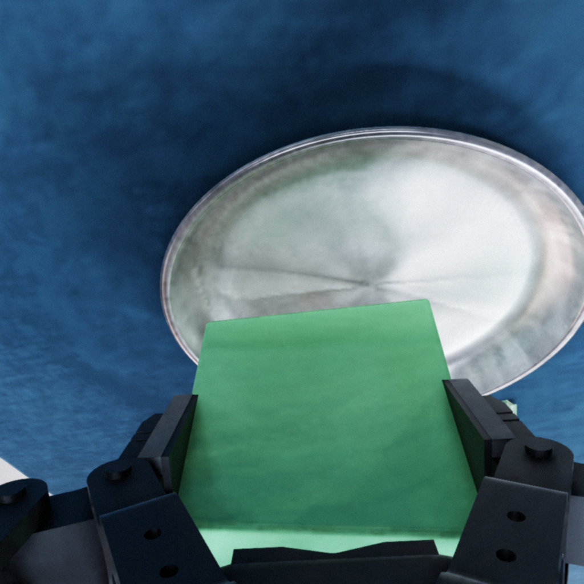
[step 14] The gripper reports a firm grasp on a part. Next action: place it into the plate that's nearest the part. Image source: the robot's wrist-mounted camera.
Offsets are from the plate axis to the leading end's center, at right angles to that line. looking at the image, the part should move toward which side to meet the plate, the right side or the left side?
the right side
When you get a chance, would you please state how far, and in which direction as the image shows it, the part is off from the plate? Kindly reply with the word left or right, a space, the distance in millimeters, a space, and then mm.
left 18.0 mm
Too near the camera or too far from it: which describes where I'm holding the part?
Too far from it.
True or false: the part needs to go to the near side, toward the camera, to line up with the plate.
True
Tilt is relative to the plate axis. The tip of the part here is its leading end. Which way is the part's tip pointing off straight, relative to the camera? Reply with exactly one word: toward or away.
away
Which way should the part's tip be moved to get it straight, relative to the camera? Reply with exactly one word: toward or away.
toward
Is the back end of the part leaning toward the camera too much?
Yes
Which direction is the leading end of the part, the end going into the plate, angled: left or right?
left
